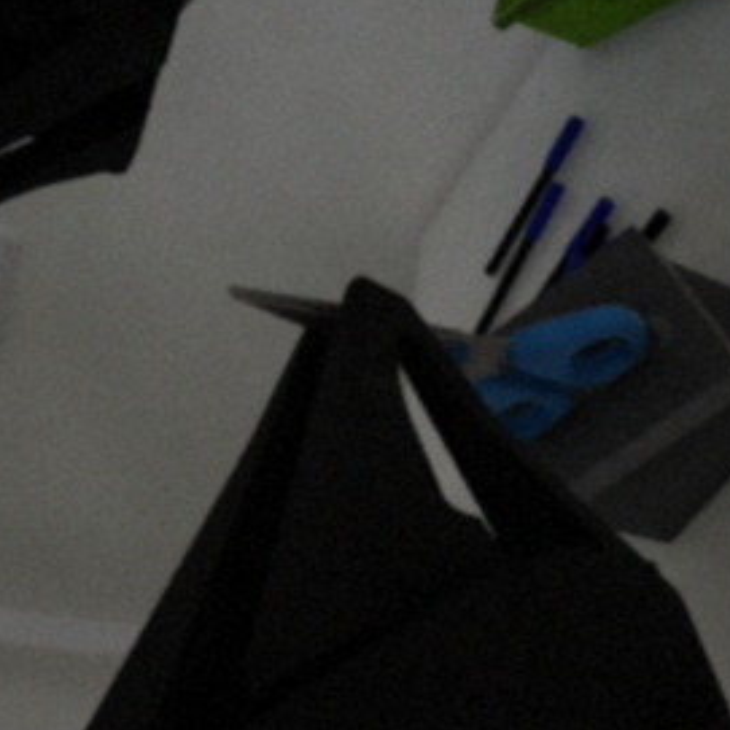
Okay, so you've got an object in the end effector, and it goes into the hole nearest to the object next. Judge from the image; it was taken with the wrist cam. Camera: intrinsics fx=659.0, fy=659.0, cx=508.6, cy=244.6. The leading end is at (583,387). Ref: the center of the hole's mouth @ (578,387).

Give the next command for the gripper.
Swing the object's back end 5° nearer to the camera, pivoting on its leading end. Move the object 0.35 cm further from the camera. Then push it straight in.
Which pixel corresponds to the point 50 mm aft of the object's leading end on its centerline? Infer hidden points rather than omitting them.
(500,364)
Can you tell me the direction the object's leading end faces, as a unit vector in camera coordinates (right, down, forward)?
[0.53, 0.29, 0.80]
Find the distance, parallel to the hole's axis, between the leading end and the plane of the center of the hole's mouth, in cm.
0.39 cm
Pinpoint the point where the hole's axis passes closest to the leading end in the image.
(573,386)
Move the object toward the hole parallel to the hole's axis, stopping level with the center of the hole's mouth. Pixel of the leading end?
(588,388)
